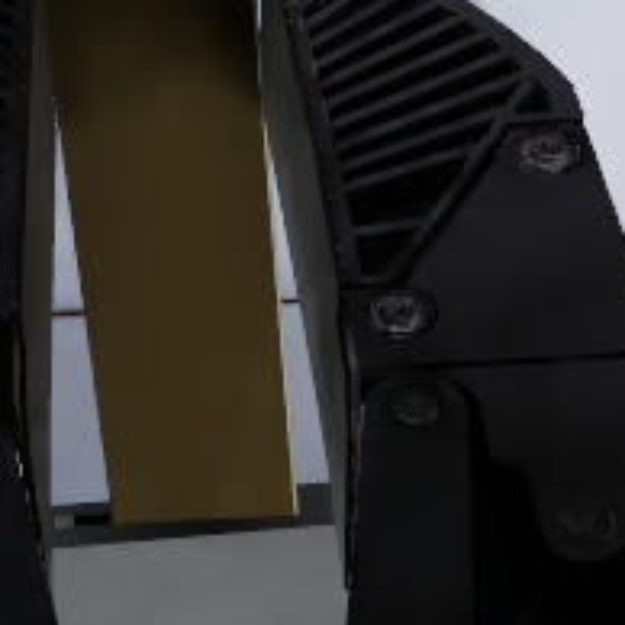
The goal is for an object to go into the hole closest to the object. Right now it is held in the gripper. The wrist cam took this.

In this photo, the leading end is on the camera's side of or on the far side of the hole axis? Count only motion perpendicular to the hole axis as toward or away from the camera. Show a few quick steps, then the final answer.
Leading end at (205, 517), hole at (165, 513)
Gap along the axis ≈ 4.4 mm
Pushed straight in, it lands at (207, 541)
Its miss has a component of 32.2 px towards the camera
Scale that way ≈ 5.56 px/mm
Offset = 32.2 / 5.56 = 5.8 mm
Answer: camera's side
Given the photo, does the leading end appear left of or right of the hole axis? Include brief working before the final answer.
Leading end at (205, 517), hole at (165, 513)
Gap along the axis ≈ 4.4 mm
Pushed straight in, it lands at (207, 541)
Its miss has a component of 38.7 px right
Scale that way ≈ 7.66 px/mm
Offset = 38.7 / 7.66 = 5.1 mm
Answer: right
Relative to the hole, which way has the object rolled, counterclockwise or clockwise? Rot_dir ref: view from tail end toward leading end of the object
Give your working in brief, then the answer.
Across its leading end, its midline runs from (112, 521) to (298, 513)
Matched to the hole, that would run from (112, 527) to (297, 507)
So it's rolled about 5° clockwise
Answer: clockwise
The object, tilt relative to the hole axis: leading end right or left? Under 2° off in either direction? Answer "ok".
ok
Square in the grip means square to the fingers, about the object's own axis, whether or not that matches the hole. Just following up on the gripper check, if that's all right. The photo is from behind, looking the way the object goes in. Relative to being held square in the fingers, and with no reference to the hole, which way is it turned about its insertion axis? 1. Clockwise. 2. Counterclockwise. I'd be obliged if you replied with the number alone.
1
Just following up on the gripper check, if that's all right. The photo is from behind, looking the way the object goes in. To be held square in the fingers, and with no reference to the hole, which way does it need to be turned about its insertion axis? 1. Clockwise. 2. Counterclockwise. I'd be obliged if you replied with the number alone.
2
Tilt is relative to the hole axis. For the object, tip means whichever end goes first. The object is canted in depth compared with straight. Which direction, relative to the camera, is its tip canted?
Toward the camera
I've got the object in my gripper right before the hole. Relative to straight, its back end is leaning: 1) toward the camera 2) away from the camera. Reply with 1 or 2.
2
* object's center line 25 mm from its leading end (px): (187, 353)
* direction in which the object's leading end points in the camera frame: [0.09, 0.88, 0.46]
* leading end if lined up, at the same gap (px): (163, 489)
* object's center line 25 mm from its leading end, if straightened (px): (194, 369)
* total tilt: 8°
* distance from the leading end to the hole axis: 7.7 mm
